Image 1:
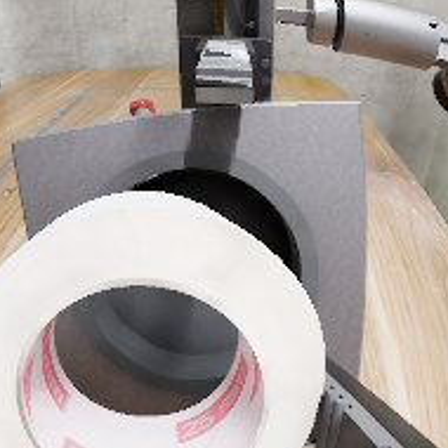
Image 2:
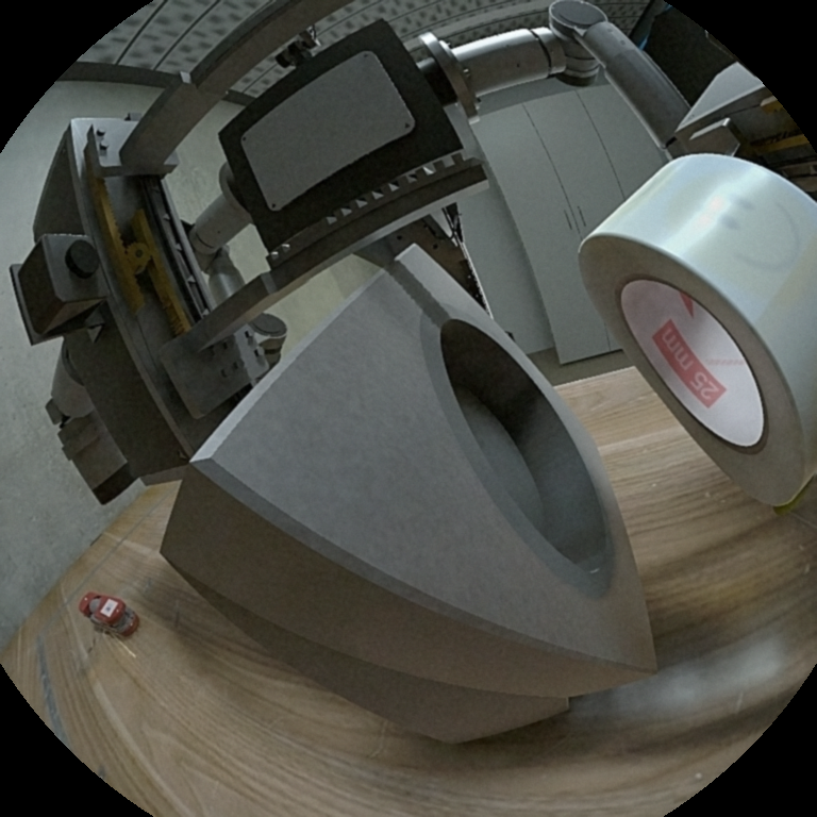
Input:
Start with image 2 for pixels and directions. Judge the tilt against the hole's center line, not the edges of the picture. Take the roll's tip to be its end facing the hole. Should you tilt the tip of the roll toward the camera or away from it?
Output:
away
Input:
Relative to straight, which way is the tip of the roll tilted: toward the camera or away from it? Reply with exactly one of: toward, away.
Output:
toward
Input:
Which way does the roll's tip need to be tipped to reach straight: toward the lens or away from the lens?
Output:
Away from the lens, by 8°.
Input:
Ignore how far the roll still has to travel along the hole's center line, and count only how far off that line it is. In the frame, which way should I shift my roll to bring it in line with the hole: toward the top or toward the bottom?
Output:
top
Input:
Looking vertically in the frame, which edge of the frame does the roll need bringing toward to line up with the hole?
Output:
The top edge
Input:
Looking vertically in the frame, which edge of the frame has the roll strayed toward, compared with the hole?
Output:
The bottom edge
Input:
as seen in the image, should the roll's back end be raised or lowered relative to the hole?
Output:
it should be lowered.
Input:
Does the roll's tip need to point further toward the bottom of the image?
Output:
No
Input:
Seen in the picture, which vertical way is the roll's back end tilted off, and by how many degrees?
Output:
Up, 6°
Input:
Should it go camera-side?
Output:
No.
